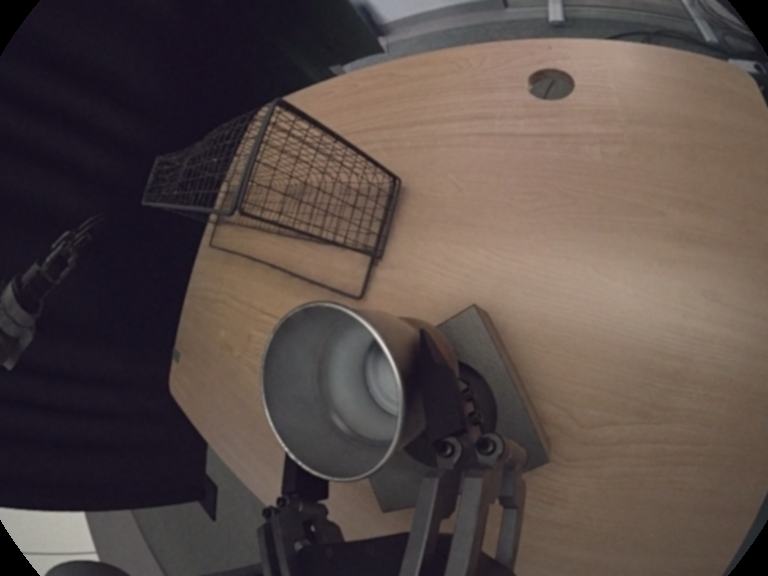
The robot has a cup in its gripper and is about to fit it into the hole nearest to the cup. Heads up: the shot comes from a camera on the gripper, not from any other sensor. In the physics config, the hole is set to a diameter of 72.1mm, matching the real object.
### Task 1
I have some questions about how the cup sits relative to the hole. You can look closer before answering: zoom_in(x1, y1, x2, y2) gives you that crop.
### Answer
zoom_in(240, 206, 610, 576)
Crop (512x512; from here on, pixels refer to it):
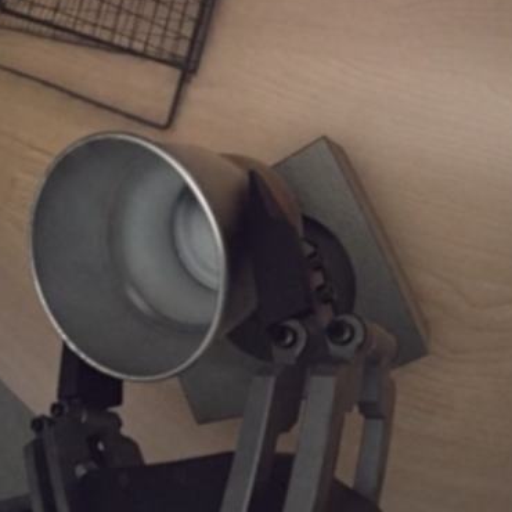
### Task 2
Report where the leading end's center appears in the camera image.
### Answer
(231, 227)
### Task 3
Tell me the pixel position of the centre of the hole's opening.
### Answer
(276, 288)
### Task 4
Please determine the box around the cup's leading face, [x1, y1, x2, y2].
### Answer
[168, 153, 303, 298]
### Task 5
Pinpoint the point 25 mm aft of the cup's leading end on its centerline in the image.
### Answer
(204, 235)
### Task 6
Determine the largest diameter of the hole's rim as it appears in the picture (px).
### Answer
154 px
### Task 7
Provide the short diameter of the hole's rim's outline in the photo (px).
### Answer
147 px
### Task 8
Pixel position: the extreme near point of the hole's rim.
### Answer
(354, 273)
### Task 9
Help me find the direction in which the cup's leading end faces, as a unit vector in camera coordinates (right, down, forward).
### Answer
[0.49, 0.10, 0.86]
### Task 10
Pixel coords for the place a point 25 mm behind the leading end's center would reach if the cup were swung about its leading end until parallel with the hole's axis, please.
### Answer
(203, 228)
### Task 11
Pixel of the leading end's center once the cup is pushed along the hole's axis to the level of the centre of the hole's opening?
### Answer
(237, 227)
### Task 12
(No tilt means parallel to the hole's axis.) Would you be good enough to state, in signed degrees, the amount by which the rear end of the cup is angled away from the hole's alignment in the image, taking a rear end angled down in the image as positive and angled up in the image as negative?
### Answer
+7°
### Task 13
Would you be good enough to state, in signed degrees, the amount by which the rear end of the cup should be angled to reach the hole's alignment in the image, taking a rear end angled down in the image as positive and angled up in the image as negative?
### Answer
-7°
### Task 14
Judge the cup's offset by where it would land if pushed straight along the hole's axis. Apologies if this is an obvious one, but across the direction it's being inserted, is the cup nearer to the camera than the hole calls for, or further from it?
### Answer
further
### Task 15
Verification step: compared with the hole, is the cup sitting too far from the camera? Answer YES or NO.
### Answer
YES
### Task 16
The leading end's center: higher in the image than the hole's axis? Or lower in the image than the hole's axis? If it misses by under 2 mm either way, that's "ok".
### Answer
higher
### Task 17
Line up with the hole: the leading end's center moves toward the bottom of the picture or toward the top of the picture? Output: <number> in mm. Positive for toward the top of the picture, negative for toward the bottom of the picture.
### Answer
-32
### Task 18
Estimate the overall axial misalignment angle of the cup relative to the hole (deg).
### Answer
7°
